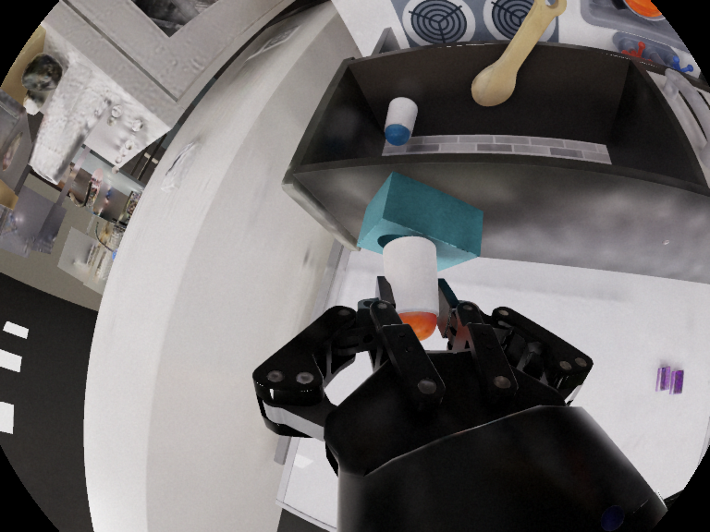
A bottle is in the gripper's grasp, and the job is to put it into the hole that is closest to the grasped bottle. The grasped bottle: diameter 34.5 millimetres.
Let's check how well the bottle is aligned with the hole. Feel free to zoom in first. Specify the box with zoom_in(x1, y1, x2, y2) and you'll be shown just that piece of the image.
zoom_in(330, 180, 520, 370)
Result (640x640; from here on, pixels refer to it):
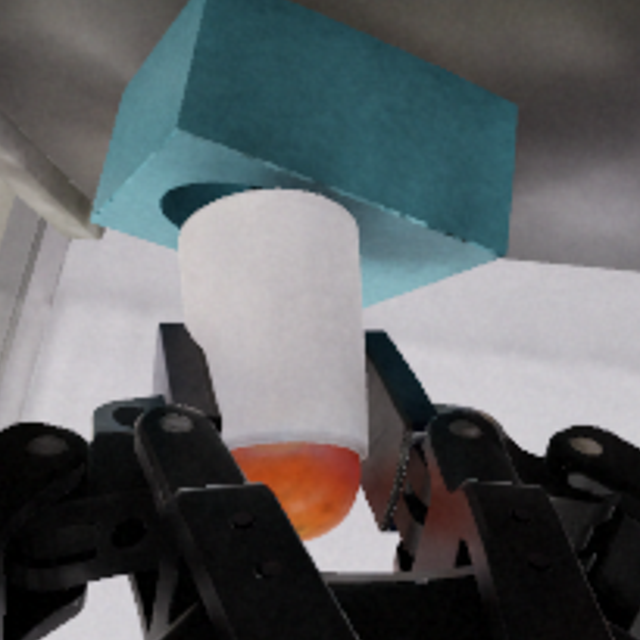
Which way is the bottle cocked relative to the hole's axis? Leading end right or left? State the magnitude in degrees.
left, 13 degrees
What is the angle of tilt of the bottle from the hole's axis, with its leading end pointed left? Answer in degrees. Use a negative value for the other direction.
13
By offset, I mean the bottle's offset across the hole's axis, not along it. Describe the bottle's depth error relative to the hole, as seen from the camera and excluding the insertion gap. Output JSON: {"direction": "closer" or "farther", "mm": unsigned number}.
{"direction": "closer", "mm": 11.6}
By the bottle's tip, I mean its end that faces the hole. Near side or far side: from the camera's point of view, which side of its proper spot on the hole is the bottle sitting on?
Near side
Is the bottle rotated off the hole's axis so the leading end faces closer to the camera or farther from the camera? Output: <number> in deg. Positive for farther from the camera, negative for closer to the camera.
9
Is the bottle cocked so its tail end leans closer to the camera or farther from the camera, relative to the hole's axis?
closer
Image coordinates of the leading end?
[267, 233]
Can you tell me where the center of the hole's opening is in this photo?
[248, 222]
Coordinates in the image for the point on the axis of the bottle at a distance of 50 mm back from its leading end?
[281, 488]
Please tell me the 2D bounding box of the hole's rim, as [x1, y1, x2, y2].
[159, 182, 338, 257]
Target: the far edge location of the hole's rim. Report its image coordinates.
[243, 252]
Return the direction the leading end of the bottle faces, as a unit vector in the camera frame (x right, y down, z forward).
[0.03, -0.90, 0.44]
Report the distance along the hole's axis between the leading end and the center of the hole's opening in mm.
5.9 mm
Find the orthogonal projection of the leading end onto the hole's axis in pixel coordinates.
[243, 248]
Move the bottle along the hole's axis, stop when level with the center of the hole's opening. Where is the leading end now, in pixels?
[273, 205]
